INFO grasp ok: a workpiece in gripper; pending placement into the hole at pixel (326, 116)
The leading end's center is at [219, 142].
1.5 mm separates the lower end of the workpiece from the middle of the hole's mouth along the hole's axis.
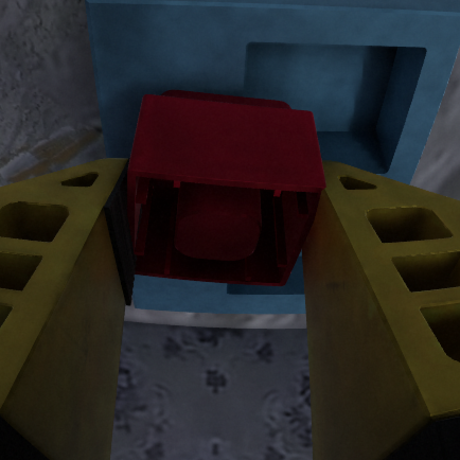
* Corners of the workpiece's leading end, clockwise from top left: [159, 86], [295, 100], [269, 188], [153, 177]
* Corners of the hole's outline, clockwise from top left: [246, 41], [427, 47], [387, 173], [236, 173]
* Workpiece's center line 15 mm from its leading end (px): [217, 197]
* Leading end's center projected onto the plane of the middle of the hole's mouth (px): [219, 138]
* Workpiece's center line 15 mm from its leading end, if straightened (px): [217, 197]
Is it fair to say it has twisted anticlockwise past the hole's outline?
No
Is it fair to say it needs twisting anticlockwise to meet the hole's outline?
Yes
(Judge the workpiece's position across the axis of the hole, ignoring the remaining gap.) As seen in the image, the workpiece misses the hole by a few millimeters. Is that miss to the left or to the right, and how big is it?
To the left, 22.8 mm
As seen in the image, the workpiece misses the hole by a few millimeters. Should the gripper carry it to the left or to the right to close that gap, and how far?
To the right, 22.8 mm
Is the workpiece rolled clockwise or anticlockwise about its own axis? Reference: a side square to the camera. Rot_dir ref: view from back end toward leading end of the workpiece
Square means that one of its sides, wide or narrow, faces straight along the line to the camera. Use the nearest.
Clockwise
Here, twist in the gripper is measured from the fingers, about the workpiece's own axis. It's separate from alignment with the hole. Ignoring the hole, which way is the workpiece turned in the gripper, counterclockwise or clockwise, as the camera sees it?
It's turned clockwise in the gripper.
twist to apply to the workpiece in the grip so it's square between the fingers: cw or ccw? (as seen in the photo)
ccw
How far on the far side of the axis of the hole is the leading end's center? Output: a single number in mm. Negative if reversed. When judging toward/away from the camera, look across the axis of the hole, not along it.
3.1
